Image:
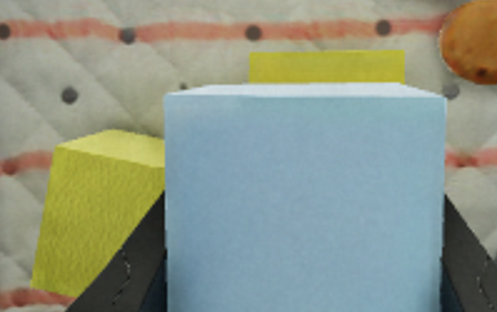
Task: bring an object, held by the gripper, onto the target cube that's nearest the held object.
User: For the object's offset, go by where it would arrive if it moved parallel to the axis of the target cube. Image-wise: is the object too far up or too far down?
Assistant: Too far down
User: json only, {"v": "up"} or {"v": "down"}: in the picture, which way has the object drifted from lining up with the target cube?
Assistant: {"v": "down"}
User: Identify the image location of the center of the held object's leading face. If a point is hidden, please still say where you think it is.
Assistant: [304, 175]
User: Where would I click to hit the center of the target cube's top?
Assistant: [325, 127]
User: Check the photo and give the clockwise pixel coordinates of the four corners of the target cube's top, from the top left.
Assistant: [246, 50], [406, 49], [404, 204], [247, 203]
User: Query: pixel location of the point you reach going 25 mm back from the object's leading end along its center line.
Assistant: [303, 194]
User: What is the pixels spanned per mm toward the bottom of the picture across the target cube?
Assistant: 2.5
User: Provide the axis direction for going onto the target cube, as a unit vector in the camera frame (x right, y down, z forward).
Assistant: [0.05, -0.06, 1.00]
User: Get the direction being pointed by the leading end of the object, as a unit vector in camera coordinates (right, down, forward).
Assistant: [0.05, -0.08, 1.00]
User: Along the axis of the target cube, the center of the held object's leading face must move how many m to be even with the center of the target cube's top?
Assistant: Hard to tell when looking along the axis: roughly 0.0220 to 0.0430 m. A look from the side would settle it.
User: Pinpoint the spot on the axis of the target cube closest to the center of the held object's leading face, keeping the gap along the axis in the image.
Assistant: [329, 138]
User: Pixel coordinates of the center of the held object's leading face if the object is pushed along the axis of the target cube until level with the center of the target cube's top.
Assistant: [304, 159]
